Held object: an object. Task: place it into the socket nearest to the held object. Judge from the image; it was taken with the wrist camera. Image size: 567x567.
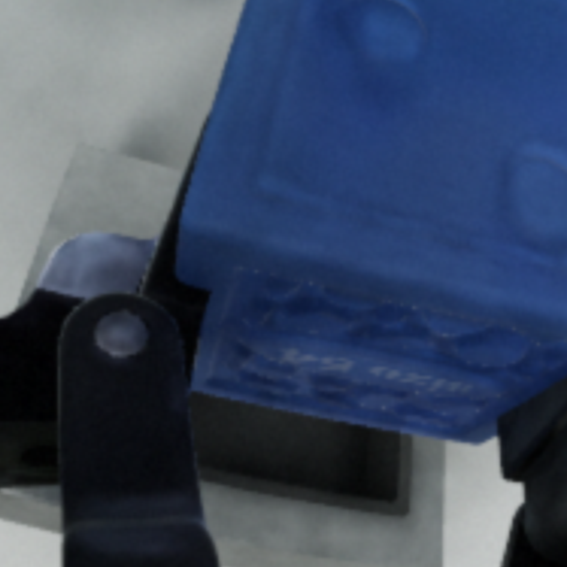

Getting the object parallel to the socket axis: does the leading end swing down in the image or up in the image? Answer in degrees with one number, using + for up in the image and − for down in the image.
-6
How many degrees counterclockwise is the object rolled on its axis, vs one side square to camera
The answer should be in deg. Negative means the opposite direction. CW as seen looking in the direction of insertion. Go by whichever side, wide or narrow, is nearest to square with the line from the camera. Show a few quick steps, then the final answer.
Across its leading end, its midline runs from (196, 239) to (486, 304)
Square to the camera, that would run from (219, 193) to (475, 353)
So it's rolled about 22° counterclockwise
=> 22
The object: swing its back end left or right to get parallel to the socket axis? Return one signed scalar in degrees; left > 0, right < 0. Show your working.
Leading end at (347, 273)
50 mm back along its center line: (457, 97)
If it were straight, that would be at (485, 75)
The difference has a component of 31.3 px left
At about 7.62 px/mm, that's 31.3 / 7.62 = 4.1 mm
Its back end leans asin(4.1 / 50) = 5° that way, so its leading end points right
=> -5
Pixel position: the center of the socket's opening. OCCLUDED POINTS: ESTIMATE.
(289, 363)
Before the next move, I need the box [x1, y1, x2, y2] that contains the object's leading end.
[163, 116, 488, 447]
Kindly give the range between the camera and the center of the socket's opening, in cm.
16.2 cm
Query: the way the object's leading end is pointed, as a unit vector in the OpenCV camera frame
[-0.31, 0.43, 0.85]
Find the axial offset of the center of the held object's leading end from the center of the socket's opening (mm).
40.4
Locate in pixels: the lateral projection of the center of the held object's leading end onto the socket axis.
(353, 272)
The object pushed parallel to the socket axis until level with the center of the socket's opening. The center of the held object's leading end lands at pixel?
(284, 364)
